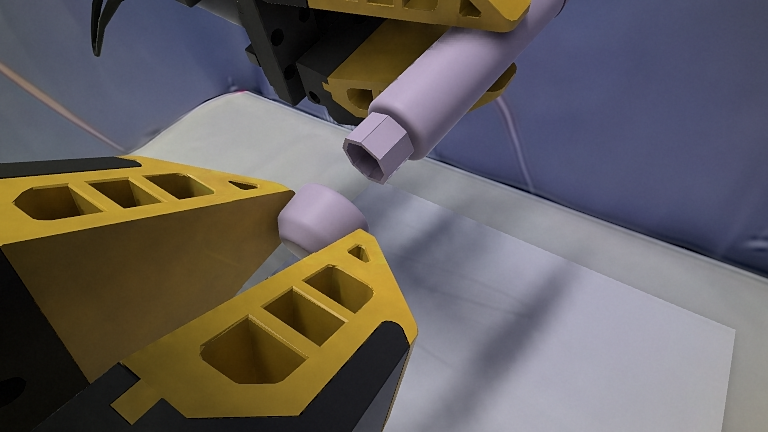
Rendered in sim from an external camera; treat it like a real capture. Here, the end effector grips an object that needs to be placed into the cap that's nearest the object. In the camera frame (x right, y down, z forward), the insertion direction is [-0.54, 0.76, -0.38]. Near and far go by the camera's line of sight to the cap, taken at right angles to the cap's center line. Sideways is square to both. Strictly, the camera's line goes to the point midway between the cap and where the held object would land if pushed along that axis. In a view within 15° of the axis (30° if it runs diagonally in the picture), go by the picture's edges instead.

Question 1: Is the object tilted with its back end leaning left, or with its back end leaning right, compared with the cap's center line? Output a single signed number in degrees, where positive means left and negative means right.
-6
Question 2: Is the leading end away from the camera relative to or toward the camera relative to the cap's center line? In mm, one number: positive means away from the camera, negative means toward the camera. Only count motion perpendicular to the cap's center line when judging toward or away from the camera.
-1.7
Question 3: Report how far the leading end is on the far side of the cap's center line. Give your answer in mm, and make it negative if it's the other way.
-1.7
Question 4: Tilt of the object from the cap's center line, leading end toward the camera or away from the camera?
away
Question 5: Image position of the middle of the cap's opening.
(338, 208)
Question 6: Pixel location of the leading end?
(364, 162)
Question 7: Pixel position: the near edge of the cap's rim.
(345, 198)
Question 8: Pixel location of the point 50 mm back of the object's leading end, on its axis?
(468, 57)
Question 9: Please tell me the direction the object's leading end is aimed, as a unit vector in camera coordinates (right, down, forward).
[-0.64, 0.70, -0.32]
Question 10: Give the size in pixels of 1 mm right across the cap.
3.8
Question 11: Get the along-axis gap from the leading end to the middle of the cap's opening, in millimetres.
14.7 mm
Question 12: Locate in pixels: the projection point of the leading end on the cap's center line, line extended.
(368, 168)
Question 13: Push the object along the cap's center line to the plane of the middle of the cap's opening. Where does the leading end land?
(333, 201)
